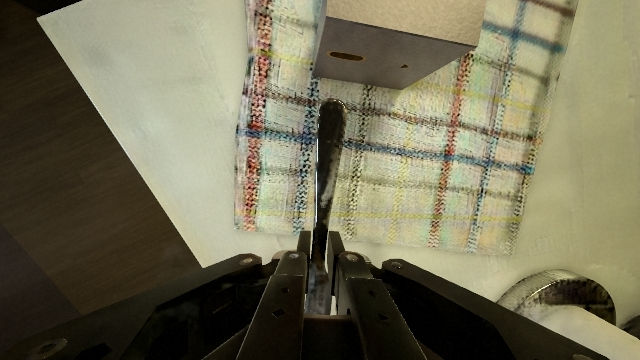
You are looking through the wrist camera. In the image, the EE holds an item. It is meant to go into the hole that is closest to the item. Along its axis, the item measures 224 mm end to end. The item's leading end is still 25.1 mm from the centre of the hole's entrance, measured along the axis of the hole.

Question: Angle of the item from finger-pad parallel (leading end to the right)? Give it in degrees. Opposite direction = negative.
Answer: +1

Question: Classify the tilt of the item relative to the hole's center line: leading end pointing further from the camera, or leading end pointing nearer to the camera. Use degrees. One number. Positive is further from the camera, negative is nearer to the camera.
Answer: +1

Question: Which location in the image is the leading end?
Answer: (334, 98)

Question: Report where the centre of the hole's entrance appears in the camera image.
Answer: (346, 56)

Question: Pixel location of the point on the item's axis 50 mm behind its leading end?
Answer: (325, 178)

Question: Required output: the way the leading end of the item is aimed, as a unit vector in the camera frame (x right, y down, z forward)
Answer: [0.10, -0.99, -0.12]

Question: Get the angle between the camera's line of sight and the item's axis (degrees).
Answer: 73°

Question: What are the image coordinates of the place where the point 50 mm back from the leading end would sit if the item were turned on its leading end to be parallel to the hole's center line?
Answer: (326, 178)

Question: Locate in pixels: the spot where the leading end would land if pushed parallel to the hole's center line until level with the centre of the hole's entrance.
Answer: (338, 54)
